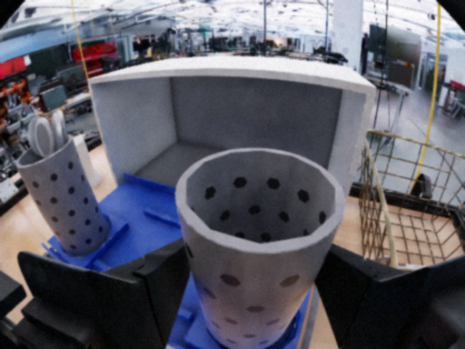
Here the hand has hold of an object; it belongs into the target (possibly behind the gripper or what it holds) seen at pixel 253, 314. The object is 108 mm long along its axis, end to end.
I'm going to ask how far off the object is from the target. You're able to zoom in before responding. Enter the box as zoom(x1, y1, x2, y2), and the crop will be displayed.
zoom(120, 89, 380, 349)
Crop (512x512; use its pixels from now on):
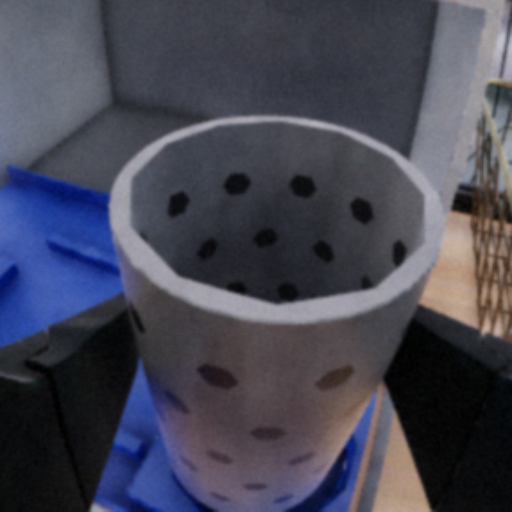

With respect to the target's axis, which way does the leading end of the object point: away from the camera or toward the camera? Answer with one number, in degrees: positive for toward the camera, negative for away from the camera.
1.9

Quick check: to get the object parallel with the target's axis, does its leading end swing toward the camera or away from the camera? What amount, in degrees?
away, 1.9 deg

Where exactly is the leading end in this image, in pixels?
[251, 440]

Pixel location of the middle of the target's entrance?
[263, 443]

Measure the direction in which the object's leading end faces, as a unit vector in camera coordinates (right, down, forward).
[0.00, 0.85, 0.53]

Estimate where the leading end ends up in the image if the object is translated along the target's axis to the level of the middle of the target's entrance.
[250, 443]

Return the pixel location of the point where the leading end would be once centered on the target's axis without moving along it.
[263, 441]

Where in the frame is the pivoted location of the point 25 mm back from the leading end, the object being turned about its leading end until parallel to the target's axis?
[254, 413]
